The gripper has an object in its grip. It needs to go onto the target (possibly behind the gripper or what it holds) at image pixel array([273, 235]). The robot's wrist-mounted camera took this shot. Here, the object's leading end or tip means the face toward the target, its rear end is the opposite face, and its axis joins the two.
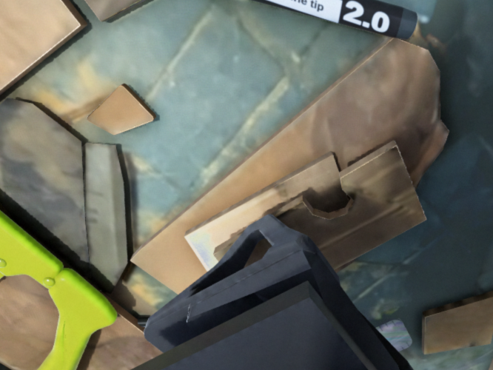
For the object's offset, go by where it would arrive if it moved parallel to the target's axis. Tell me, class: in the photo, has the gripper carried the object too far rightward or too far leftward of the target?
It has carried it too far rightward.

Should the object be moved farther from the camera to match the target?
Yes
